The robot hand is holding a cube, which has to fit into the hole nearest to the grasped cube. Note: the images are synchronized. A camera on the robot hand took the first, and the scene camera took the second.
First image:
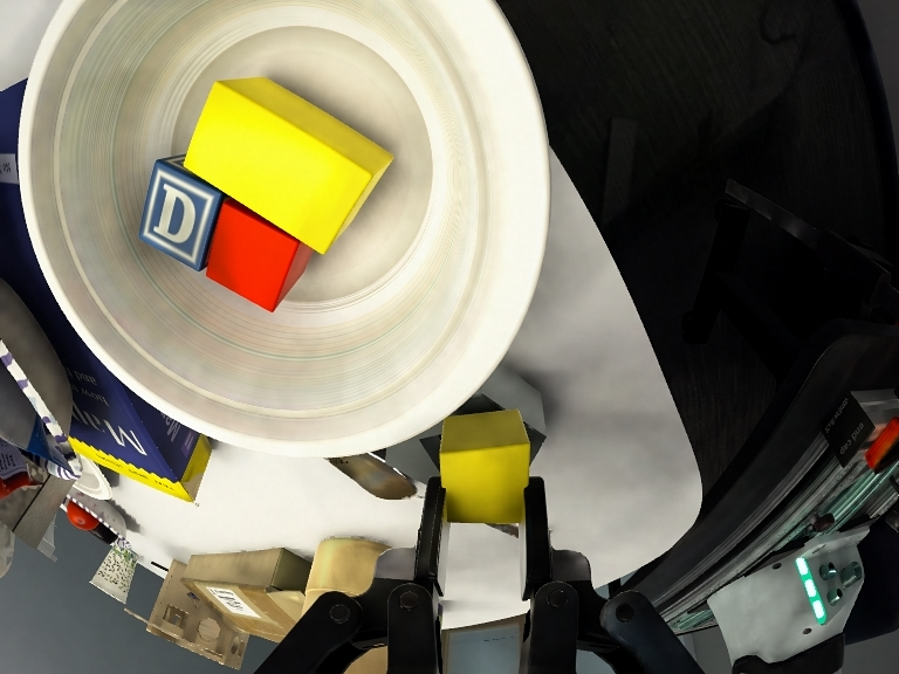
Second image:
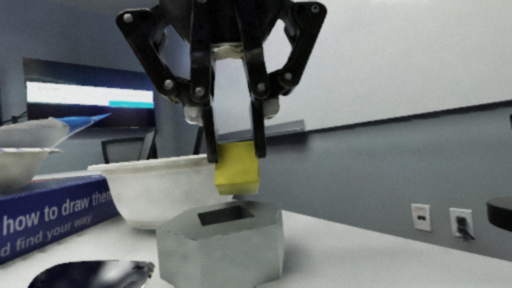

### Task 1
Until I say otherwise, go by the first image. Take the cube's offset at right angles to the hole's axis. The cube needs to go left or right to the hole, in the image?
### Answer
Left
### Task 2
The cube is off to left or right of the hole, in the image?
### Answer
Right
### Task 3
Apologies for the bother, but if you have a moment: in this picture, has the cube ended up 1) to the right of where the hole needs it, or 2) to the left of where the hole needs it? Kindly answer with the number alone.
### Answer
1
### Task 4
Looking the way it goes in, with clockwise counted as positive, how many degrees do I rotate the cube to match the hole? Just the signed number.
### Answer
-16
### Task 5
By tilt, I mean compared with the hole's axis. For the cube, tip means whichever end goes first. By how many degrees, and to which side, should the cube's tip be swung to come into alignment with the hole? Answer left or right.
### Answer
2 degrees, right
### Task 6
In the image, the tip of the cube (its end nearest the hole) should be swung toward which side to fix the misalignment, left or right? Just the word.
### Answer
right
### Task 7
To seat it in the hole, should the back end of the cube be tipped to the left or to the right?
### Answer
left
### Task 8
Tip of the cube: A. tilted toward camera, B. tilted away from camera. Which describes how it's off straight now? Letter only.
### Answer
B
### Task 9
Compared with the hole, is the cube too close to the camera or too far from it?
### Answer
Too close
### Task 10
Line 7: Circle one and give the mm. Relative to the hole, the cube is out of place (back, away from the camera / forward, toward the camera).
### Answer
Forward, toward the camera, 18.4 mm
